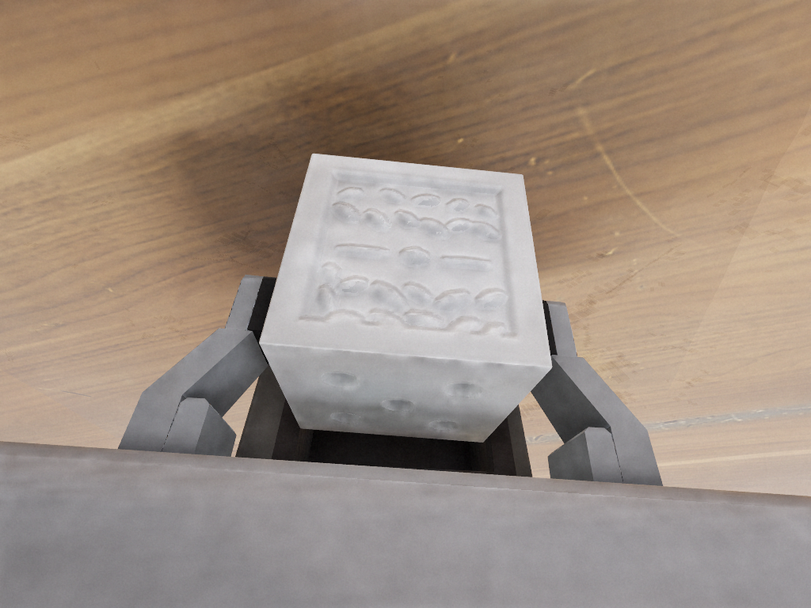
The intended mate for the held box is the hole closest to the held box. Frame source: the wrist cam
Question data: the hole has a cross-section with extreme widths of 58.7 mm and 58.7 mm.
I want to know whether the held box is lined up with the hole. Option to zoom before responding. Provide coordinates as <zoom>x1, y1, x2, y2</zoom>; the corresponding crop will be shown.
<zoom>180, 110, 650, 580</zoom>
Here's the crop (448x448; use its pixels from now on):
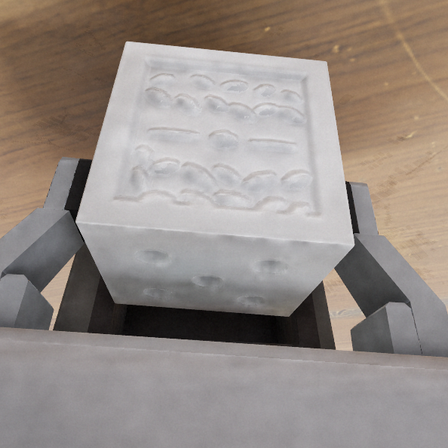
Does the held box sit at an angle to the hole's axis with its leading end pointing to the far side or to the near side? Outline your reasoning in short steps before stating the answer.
If it were straight, the held box would be seen about 36° from end-on
It's seen about 26° from end-on
Its tail end leans 36 - 26 = 10° to the near side, so its leading end points to the far side
=> Far side
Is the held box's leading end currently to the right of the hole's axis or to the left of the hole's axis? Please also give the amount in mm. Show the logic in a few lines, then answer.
Leading end at (208, 231), hole at (208, 257)
Gap along the axis ≈ 11.8 mm
Pushed straight in, it lands at (205, 250)
Its miss has a component of 3.3 px left
Scale that way ≈ 2.79 px/mm
Offset = 3.3 / 2.79 = 1.2 mm
=> Left, 1.2 mm
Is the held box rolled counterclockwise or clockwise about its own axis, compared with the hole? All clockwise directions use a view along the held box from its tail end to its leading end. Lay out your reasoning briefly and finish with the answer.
Across its leading end, its midline runs from (129, 224) to (285, 237)
Matched to the hole, that would run from (129, 226) to (285, 235)
So it's rolled about 2° clockwise
=> Clockwise
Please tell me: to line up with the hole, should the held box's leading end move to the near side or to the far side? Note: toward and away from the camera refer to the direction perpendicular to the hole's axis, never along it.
Near side
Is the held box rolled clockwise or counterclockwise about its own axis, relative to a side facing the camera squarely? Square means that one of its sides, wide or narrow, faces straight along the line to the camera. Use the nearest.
Counterclockwise
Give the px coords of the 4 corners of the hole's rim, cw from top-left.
(137, 189), (281, 199), (300, 344), (108, 335)
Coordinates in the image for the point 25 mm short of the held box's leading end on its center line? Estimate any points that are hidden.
(213, 192)
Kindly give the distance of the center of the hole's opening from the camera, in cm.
14.1 cm
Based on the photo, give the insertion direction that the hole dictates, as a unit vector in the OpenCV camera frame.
[-0.09, 0.67, 0.74]
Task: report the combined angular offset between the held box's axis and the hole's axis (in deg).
9 degrees
